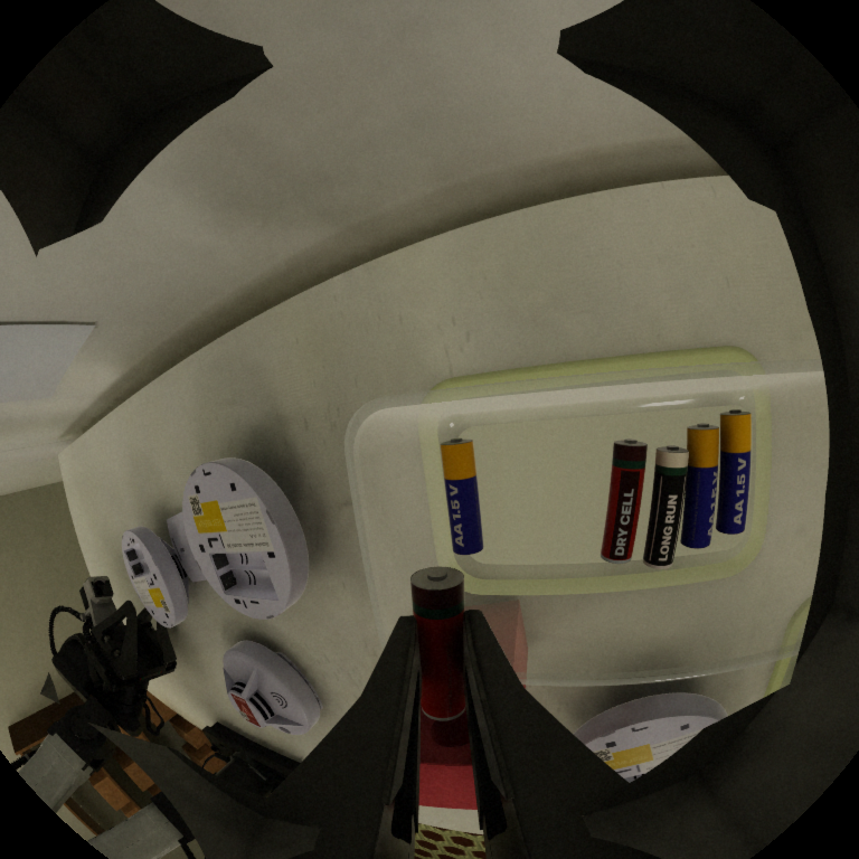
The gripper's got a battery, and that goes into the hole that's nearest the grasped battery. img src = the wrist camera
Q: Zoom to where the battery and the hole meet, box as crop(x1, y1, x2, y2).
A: crop(310, 590, 550, 830)
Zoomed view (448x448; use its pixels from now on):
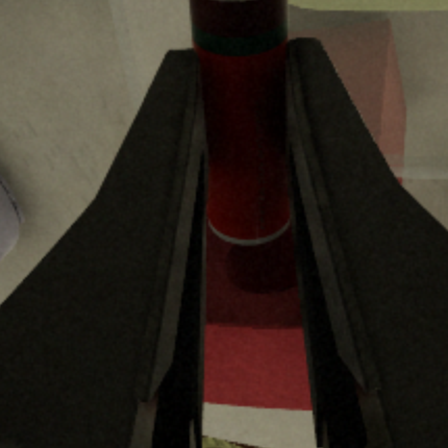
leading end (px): [249, 217]
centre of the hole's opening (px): [271, 259]
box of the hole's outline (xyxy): [224, 226, 319, 293]
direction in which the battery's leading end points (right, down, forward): [0.05, 1.00, 0.06]
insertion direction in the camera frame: [0.24, 0.97, 0.04]
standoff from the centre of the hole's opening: 9.2 mm
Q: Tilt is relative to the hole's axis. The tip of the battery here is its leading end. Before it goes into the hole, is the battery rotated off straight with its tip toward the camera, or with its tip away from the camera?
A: It's rotated with its tip away from the camera.
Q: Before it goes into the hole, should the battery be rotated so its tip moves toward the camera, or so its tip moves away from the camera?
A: It should be rotated so its tip moves toward the camera.
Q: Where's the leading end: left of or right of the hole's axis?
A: left
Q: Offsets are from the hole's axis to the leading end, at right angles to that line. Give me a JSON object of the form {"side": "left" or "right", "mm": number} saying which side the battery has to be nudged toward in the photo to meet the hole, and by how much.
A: {"side": "right", "mm": 1.1}
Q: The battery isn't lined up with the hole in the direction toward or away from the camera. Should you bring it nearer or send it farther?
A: Nearer
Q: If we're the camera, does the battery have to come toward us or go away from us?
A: toward us
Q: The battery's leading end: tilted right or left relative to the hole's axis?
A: left
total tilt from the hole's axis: 11 deg
